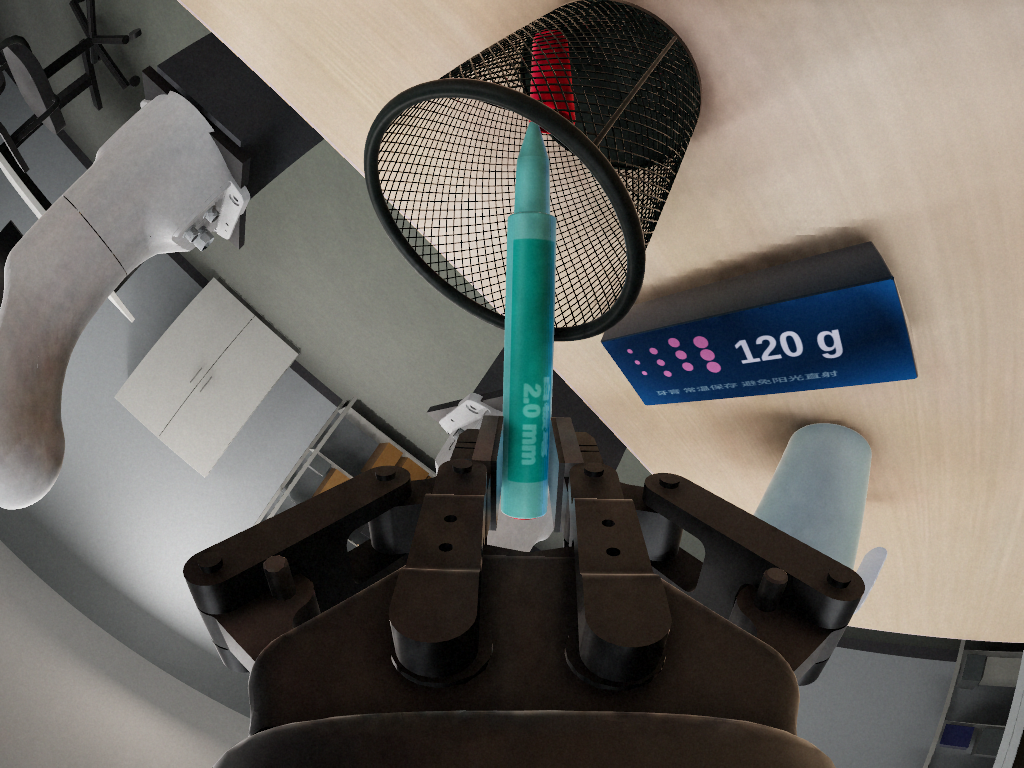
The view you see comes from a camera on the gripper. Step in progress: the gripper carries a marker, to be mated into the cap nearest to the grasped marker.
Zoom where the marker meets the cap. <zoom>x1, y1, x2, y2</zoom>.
<zoom>470, 50, 630, 210</zoom>
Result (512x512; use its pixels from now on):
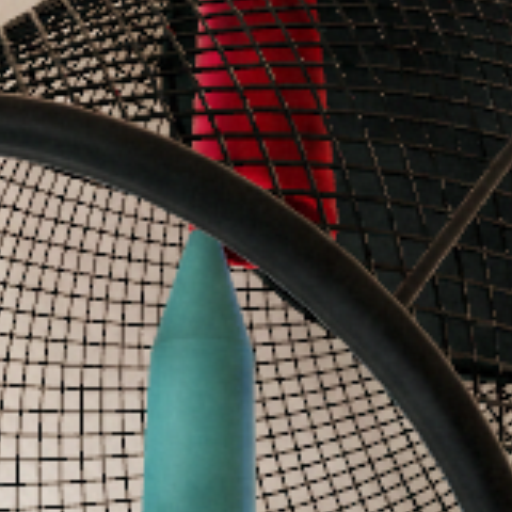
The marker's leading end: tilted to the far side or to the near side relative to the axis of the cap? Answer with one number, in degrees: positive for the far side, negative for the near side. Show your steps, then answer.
Leading end at (204, 231)
20 mm back along its center line: (201, 399)
If it were straight, that would be at (203, 385)
The difference has a component of 17.1 px to the far side
At about 4.69 px/mm, that's 17.1 / 4.69 = 3.6 mm
Its rear end leans asin(3.6 / 20) = 10° that way, so its leading end points to the near side
Final answer: -10
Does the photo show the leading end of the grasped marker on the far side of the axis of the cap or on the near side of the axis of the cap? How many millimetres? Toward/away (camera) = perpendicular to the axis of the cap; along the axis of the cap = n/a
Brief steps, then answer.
Leading end at (204, 231), cap at (263, 231)
Gap along the axis ≈ 3.5 mm
Pushed straight in, it lands at (204, 206)
Its miss has a component of 24.8 px to the near side
Scale that way ≈ 5.17 px/mm
Offset = 24.8 / 5.17 = 4.8 mm
Final answer: 4.8 mm to the near side
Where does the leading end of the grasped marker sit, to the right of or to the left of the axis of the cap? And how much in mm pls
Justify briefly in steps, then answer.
Leading end at (204, 231), cap at (263, 231)
Gap along the axis ≈ 3.5 mm
Pushed straight in, it lands at (204, 206)
Its miss has a component of 59.2 px left
Scale that way ≈ 9.16 px/mm
Offset = 59.2 / 9.16 = 6.5 mm
Final answer: 6.5 mm left
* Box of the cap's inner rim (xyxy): [201, 195, 325, 265]
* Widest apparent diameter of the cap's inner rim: 125 px
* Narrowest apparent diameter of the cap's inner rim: 70 px
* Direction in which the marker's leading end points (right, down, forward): [0.02, -0.99, -0.11]
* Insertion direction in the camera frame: [0.02, -1.00, 0.07]
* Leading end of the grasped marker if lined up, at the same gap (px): (264, 256)
